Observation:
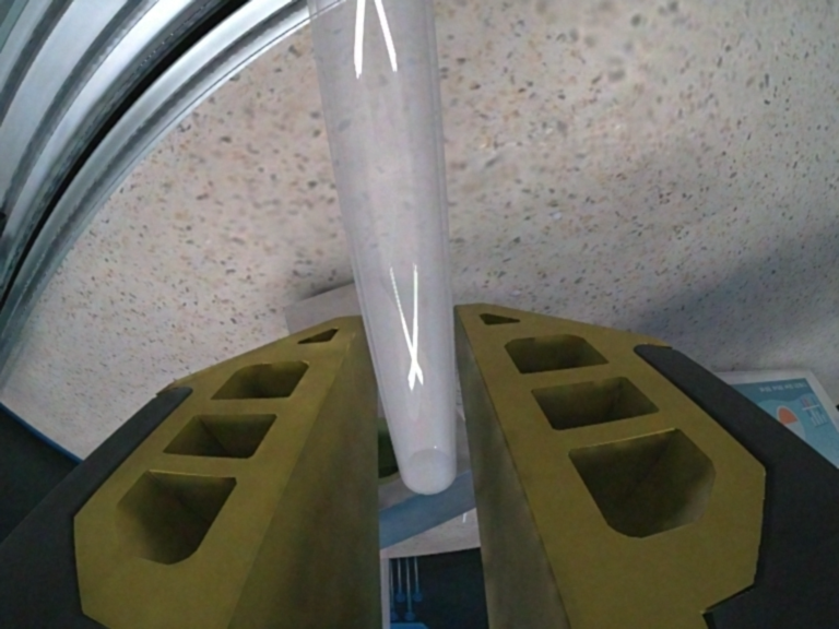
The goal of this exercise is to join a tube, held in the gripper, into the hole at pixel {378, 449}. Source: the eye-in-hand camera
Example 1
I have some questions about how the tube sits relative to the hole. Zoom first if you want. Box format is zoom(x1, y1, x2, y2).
zoom(290, 280, 570, 560)
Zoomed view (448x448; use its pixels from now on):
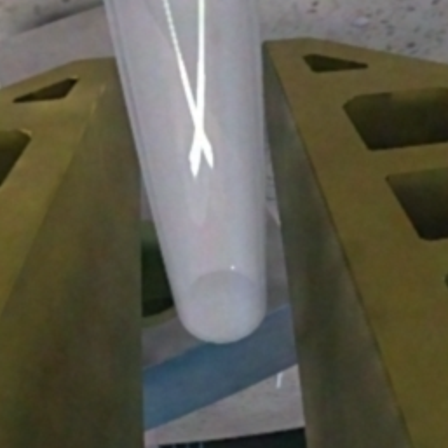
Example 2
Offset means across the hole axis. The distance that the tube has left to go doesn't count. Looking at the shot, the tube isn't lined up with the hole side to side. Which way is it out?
Right
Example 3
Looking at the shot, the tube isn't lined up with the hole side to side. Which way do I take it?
Left
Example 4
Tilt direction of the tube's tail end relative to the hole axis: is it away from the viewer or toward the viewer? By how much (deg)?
7.6° away
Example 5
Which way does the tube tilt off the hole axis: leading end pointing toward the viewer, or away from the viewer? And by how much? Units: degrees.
7.6° toward
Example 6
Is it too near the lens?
Yes
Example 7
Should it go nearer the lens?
No
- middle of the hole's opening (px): (141, 271)
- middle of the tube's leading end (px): (222, 304)
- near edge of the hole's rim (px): (150, 316)
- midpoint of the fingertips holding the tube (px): (195, 75)
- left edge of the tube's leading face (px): (178, 314)
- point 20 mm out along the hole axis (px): (122, 215)
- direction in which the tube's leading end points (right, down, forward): [0.08, 0.79, 0.61]
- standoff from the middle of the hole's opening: 5 mm
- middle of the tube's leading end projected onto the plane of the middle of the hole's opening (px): (223, 314)
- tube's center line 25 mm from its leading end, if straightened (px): (215, 231)
